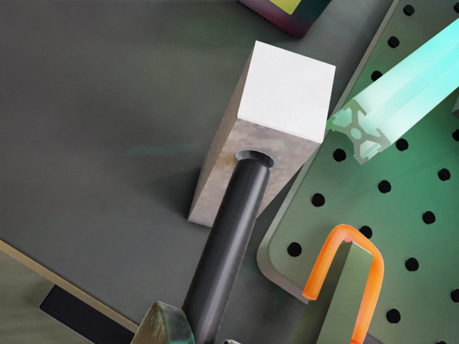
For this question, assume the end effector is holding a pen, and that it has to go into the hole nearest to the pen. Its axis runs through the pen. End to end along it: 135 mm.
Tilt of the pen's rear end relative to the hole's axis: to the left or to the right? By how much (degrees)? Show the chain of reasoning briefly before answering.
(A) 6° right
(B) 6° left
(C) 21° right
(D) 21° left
Leading end at [254, 165]
50 mm back along its center line: [199, 323]
If it were straight, that would be at [217, 332]
The difference has a component of 19.4 px to the left
At about 3.85 px/mm, that's 19.4 / 3.85 = 5.0 mm
Its rear end leans asin(5.0 / 50) = 6° that way, so its leading end points to the right
Final answer: B

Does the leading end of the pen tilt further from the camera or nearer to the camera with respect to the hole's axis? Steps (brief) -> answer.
If it were straight, the pen would be seen about 64° from end-on
It's seen about 59° from end-on
Its rear end leans 64 - 59 = 5° nearer to the camera, so its leading end points further from the camera
Final answer: further

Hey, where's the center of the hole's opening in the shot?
[254, 159]

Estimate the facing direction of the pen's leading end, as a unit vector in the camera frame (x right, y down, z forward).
[0.31, -0.81, 0.50]

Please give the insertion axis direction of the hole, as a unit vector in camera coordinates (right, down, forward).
[0.22, -0.88, 0.41]

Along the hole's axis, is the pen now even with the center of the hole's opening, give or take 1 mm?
yes

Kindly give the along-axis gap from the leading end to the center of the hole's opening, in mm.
0.9

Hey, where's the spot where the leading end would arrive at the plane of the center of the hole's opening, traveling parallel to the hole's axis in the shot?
[255, 163]
